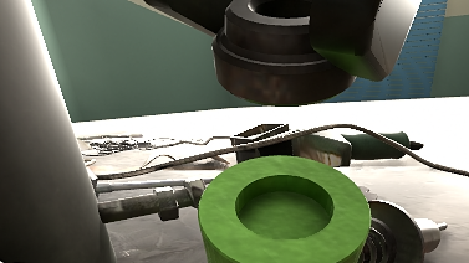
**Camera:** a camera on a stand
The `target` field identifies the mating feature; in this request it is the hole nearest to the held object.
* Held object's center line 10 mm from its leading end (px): [288, 4]
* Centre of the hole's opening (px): [284, 204]
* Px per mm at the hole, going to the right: 3.8
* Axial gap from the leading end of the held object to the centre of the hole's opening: 30.8 mm
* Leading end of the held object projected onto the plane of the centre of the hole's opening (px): [278, 202]
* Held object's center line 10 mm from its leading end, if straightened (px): [289, 3]
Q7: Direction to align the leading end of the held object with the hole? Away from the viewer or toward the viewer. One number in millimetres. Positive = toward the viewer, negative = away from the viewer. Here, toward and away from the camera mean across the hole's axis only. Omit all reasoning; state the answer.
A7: 0.7
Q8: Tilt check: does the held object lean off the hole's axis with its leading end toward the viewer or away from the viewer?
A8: Away
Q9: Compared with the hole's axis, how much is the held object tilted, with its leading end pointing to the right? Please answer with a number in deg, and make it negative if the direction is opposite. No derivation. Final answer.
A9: 1
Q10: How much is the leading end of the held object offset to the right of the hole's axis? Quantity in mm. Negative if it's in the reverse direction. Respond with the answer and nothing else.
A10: -1.6
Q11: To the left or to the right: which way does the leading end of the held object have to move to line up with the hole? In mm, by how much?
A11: Right, 1.6 mm
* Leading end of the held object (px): [286, 73]
